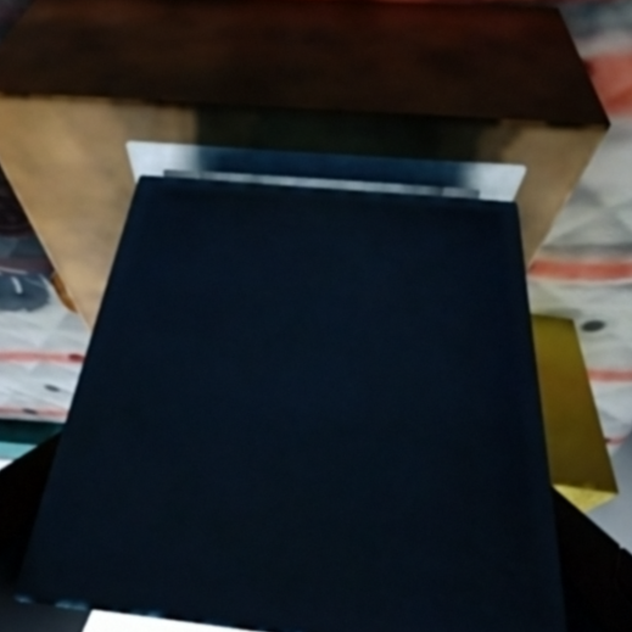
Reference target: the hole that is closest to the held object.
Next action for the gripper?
Tilt the held object's back end 9.8° toward the viewer, pivoting on its leading end. Move the held object 0.8 mm to the left and 11.9 mm away from the viewer. Then push it straight in.

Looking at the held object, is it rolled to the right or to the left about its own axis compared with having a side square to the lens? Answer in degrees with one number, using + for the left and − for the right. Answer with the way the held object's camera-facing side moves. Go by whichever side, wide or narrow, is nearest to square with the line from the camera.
0.4
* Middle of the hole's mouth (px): (309, 278)
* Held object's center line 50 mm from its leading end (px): (289, 544)
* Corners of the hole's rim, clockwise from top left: (157, 168), (483, 189), (417, 356), (197, 336)
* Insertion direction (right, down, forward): [0.12, -0.78, 0.62]
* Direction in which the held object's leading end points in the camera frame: [0.12, -0.87, 0.47]
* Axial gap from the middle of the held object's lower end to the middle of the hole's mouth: 8.8 mm
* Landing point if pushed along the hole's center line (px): (316, 245)
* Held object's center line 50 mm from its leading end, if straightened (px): (291, 536)
